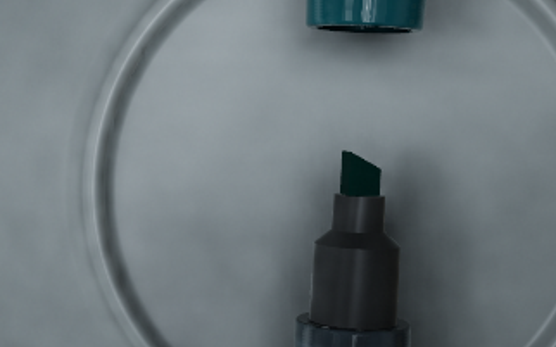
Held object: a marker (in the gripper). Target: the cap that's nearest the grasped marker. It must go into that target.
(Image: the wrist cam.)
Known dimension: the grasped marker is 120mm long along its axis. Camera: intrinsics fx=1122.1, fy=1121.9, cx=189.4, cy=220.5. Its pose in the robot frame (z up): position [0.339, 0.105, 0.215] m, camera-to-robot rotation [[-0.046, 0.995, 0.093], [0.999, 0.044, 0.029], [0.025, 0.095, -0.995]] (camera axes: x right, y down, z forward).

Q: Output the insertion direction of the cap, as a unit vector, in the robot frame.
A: [-1.00, 0.00, 0.02]
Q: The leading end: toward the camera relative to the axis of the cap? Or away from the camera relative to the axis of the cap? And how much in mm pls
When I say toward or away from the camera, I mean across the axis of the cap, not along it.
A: Unclear from this view: probably between 5.0 mm toward and 10.0 mm away. I'd look again from closer, or from another side.
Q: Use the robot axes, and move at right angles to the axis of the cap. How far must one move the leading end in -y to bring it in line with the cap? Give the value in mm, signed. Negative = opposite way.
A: -0.3
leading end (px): (356, 151)
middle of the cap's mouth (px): (363, 29)
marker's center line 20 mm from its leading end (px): (349, 291)
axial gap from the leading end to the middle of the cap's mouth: 17.1 mm
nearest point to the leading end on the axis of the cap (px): (356, 150)
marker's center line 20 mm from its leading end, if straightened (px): (347, 291)
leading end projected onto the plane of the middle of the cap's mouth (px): (364, 28)
